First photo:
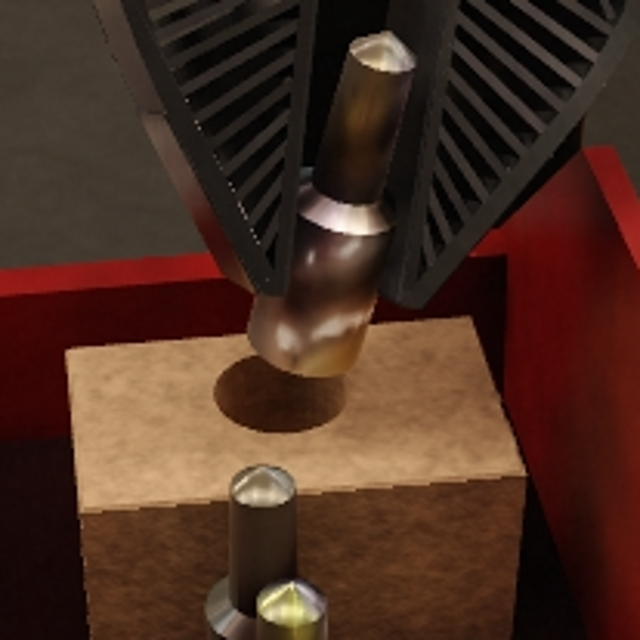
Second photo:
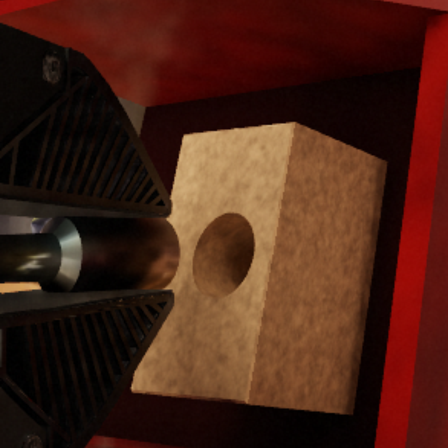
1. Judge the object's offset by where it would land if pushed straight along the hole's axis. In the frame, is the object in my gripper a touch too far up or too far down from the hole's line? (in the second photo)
down

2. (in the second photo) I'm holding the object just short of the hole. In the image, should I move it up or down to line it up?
up

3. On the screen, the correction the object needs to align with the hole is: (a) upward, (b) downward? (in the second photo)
(a) upward

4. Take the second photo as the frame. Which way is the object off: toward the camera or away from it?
Away from the camera, 5 mm.

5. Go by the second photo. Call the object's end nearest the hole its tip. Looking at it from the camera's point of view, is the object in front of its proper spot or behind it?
behind

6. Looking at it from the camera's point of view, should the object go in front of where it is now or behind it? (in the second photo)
front

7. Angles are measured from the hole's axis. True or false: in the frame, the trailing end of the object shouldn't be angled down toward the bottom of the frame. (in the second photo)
True

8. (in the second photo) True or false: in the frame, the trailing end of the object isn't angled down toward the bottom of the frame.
False

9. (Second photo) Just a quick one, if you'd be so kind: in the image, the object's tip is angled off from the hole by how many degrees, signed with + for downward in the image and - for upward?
-13°
